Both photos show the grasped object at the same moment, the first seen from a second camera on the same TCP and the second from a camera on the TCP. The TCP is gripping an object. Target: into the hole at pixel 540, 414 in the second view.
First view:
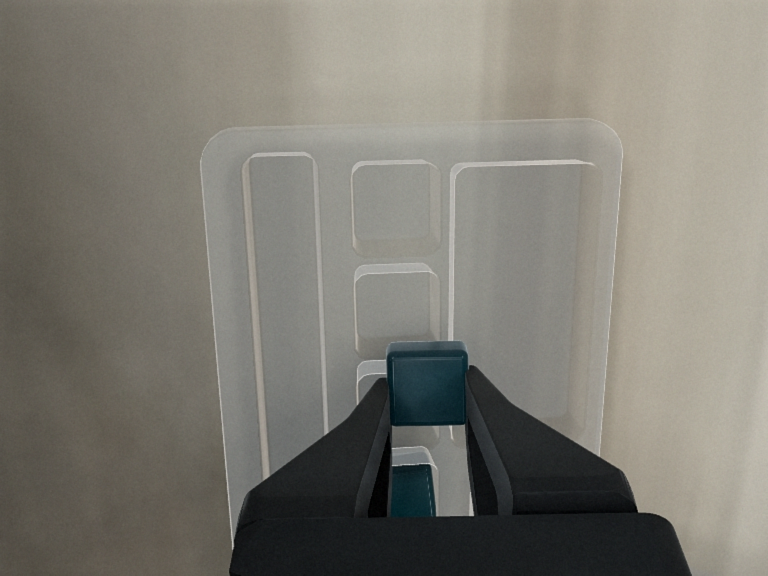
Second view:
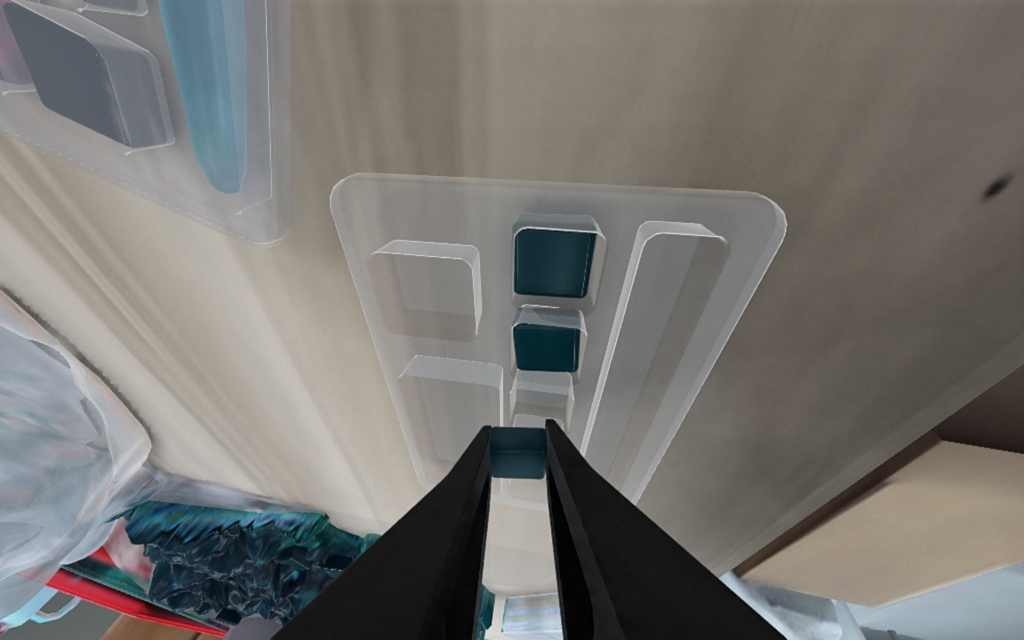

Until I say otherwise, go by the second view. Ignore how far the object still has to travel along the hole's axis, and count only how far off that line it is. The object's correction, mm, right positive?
7 mm

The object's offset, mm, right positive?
-7 mm

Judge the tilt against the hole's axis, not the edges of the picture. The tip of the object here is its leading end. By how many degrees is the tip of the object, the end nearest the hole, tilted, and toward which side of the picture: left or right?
7° to the left

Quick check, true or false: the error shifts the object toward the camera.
False

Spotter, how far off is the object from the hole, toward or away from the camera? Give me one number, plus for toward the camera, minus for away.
-12 mm

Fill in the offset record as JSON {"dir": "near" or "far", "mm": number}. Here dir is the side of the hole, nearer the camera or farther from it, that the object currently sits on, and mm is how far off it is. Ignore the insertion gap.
{"dir": "far", "mm": 12}
